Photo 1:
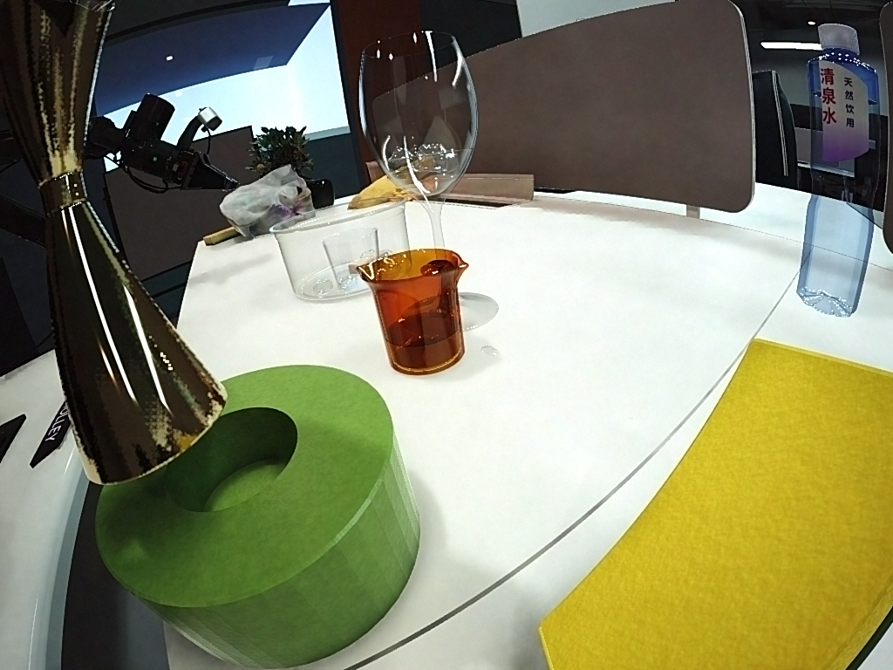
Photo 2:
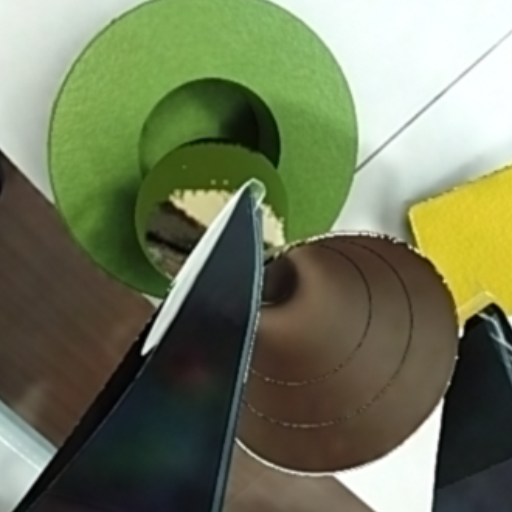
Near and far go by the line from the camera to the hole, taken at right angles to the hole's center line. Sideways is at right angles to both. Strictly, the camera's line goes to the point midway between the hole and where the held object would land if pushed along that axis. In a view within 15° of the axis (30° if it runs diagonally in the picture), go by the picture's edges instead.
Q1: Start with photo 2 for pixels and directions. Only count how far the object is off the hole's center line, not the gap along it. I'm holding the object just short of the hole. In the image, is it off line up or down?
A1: down
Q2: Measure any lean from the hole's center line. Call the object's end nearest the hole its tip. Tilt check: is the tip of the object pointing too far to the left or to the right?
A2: right
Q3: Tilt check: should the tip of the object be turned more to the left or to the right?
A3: left
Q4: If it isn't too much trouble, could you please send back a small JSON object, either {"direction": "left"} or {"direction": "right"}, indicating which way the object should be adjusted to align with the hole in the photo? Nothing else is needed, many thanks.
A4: {"direction": "right"}
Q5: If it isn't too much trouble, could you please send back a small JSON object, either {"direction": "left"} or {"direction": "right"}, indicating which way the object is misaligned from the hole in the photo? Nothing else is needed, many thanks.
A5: {"direction": "left"}
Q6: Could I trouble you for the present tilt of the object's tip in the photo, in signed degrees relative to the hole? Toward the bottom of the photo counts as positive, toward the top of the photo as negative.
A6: +3.0°
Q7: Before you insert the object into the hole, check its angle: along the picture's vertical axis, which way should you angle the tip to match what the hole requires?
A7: Up
